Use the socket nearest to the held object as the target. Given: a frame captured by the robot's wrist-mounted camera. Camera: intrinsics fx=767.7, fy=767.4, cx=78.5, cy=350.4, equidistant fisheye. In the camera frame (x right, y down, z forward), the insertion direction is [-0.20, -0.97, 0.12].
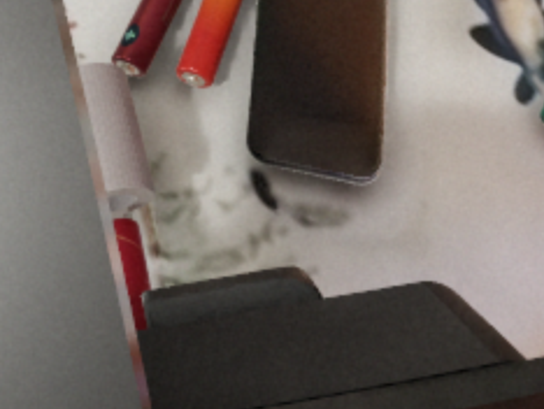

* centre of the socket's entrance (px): (112, 204)
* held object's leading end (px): (116, 222)
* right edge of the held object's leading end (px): (138, 218)
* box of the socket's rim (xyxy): [87, 194, 137, 212]
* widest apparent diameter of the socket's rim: 50 px
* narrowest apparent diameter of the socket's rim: 15 px
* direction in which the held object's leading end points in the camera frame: [-0.15, -0.96, 0.24]
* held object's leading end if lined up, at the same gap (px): (116, 222)
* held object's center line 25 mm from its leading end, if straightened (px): (139, 328)
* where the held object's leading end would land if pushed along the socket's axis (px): (112, 203)

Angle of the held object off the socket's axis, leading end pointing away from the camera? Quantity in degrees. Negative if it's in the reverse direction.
7

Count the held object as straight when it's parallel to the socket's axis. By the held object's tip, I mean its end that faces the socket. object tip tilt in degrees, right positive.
2

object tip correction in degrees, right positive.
-2
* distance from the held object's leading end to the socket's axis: 0.4 mm
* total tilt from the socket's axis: 7 degrees
